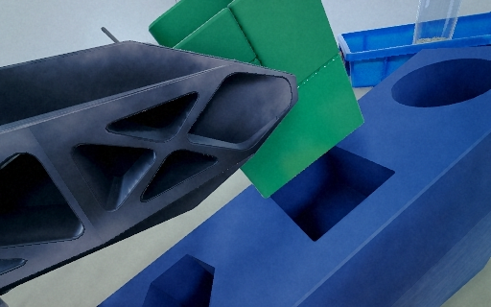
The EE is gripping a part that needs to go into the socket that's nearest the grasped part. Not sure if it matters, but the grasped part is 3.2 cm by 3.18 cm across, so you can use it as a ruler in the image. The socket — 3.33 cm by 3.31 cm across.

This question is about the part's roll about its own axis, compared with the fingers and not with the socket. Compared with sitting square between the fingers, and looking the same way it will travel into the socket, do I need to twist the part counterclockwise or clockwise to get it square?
counterclockwise
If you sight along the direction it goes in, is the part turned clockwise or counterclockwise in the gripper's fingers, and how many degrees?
Clockwise, 6 degrees
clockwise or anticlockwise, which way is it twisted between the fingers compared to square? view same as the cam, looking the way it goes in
clockwise
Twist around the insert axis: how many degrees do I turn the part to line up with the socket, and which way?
5°, counterclockwise
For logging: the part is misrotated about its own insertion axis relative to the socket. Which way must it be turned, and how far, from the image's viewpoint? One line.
counterclockwise 5 degrees
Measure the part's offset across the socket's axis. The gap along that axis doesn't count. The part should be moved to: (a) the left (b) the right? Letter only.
b
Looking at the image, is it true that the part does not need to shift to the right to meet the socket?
No
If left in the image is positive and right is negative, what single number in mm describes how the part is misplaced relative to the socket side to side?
+4 mm
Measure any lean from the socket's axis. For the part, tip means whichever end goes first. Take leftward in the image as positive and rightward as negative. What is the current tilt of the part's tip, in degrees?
-3°
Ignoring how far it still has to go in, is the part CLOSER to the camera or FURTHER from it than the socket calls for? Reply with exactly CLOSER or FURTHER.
CLOSER
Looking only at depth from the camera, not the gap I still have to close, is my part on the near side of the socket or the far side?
It's on the near side.
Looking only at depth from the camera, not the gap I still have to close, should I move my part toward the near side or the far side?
Toward the far side.
